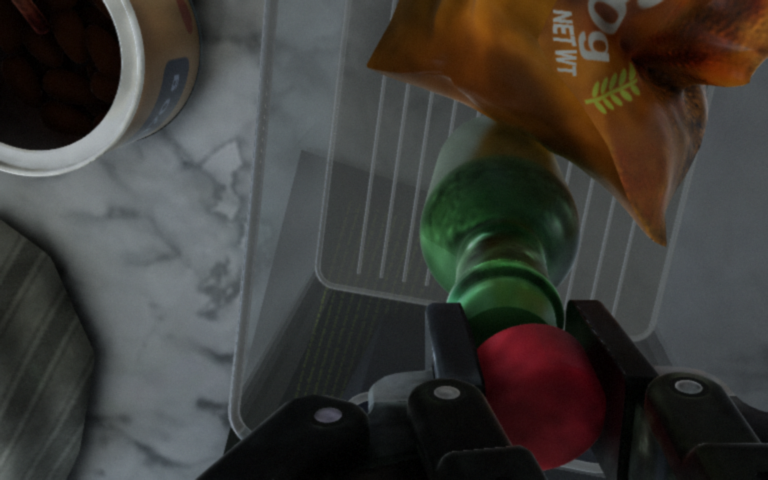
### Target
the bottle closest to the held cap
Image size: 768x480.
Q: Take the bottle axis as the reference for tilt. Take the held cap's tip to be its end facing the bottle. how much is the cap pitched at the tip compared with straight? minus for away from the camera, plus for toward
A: +11°
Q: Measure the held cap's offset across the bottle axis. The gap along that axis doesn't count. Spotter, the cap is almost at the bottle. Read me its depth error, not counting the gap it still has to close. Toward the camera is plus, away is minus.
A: -2.1 mm
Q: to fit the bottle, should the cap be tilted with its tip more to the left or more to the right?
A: right
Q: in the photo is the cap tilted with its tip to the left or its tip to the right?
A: left
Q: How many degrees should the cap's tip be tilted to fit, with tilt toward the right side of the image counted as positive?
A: 9°
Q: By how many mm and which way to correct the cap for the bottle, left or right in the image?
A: 3.5 mm left
